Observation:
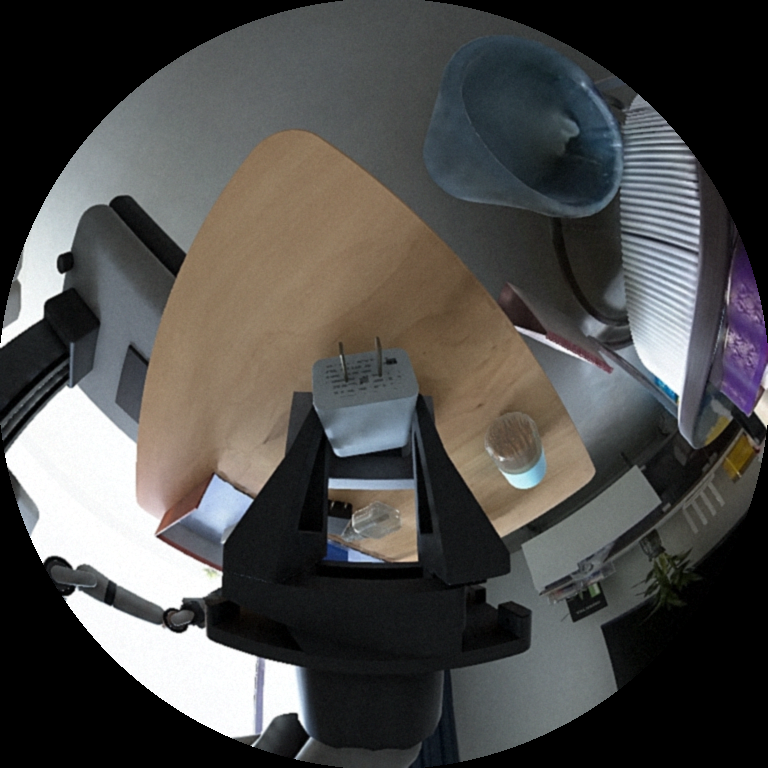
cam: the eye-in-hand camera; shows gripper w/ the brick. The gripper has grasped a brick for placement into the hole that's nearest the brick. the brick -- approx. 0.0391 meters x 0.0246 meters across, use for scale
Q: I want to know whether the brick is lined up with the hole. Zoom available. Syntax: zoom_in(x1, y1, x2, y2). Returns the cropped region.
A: zoom_in(270, 300, 440, 470)
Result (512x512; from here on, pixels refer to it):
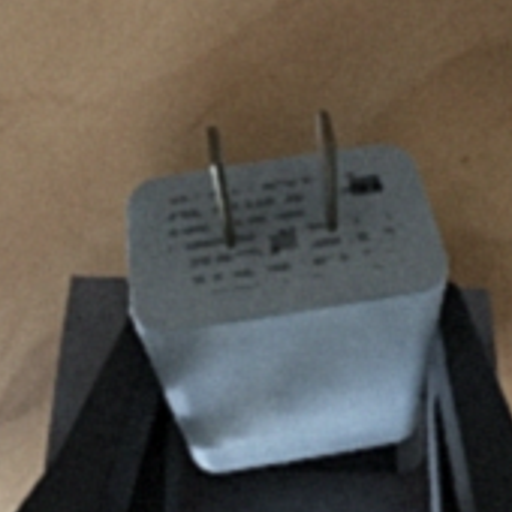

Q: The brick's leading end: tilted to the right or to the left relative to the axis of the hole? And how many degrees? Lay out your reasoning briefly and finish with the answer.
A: Leading end at [297, 395]
50 mm back along its center line: [279, 219]
If it were straight, that would be at [313, 251]
The difference has a component of 39.5 px to the left
At about 8.23 px/mm, that's 39.5 / 8.23 = 4.8 mm
Its tail end leans asin(4.8 / 50) = 6° that way, so its leading end points to the right
Answer: 6° right

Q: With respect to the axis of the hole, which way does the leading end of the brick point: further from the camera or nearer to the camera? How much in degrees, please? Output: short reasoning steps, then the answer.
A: Leading end at [297, 395]
50 mm back along its center line: [279, 219]
If it were straight, that would be at [313, 251]
The difference has a component of 28.8 px further from the camera
At about 7.03 px/mm, that's 28.8 / 7.03 = 4.1 mm
Its tail end leans asin(4.1 / 50) = 5° that way, so its leading end points nearer to the camera
Answer: 5° nearer

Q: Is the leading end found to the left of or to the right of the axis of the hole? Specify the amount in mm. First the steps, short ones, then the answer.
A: Leading end at [297, 395], hole at [315, 404]
Gap along the axis ≈ 5.5 mm
Pushed straight in, it lands at [296, 405]
Its miss has a component of 18.1 px to the left
Scale that way ≈ 5.5 px/mm
Offset = 18.1 / 5.5 = 3.3 mm
Answer: 3.3 mm left

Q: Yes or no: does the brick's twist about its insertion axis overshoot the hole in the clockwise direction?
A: No
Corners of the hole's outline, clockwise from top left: [209, 337], [419, 343], [426, 471], [202, 468]
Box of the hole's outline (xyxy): [202, 337, 426, 471]
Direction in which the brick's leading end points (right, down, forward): [0.00, 0.58, 0.81]
